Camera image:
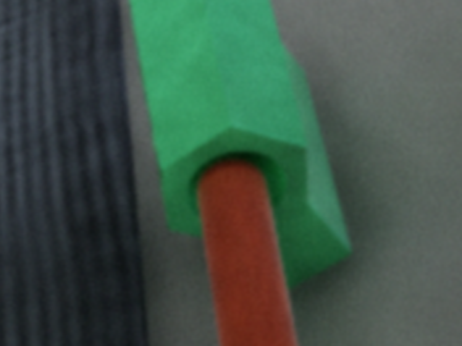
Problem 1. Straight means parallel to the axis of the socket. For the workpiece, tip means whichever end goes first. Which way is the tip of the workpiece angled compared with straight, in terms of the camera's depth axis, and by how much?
Away from the camera, 5°
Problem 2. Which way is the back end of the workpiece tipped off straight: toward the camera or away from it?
The back end is tipped toward the camera.
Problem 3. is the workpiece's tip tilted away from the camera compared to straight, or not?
yes
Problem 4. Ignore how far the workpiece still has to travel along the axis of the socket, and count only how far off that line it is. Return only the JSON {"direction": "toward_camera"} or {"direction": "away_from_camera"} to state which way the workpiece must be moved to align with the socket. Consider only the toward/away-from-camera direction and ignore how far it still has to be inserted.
{"direction": "away_from_camera"}
